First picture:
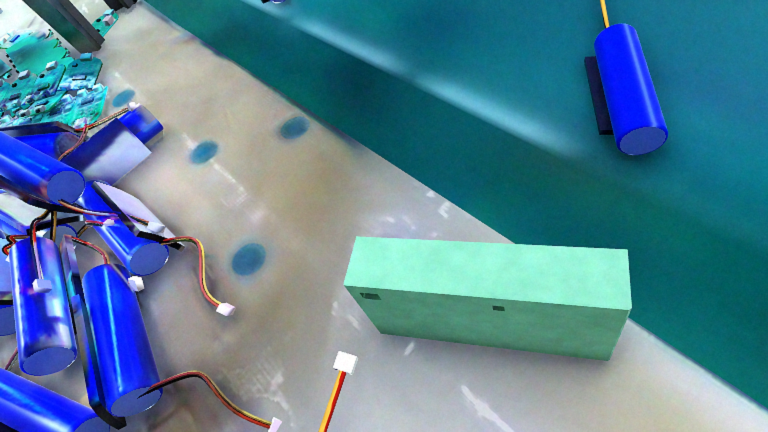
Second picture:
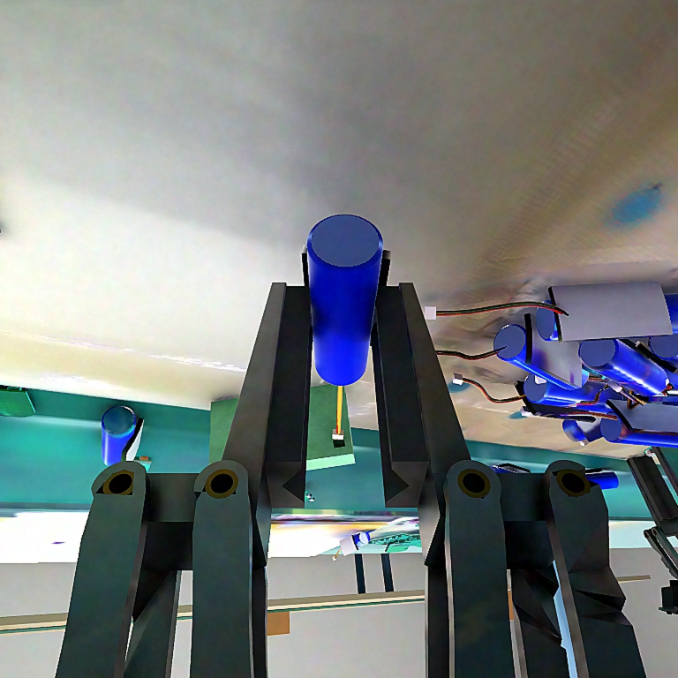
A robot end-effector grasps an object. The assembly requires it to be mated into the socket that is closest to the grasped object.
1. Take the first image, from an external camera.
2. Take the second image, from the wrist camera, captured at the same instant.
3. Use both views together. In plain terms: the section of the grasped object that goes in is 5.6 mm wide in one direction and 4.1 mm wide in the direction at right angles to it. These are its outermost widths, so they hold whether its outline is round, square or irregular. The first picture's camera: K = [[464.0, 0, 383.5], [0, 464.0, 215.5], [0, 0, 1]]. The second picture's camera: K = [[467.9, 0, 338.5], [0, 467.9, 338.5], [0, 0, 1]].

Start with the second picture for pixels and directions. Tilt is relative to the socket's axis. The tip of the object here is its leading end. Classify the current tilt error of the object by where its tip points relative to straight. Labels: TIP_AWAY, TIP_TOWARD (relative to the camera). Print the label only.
TIP_AWAY

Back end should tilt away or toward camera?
away

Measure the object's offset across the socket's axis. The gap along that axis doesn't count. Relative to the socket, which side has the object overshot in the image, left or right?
Right

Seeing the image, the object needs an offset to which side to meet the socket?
The left

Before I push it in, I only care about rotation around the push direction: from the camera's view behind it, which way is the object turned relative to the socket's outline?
Clockwise

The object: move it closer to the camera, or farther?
Farther

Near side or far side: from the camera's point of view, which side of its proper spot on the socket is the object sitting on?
Near side

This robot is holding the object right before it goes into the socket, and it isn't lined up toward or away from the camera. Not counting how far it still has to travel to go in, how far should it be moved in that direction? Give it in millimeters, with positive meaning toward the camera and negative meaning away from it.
-3.4 mm

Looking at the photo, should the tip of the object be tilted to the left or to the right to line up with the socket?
To the right.
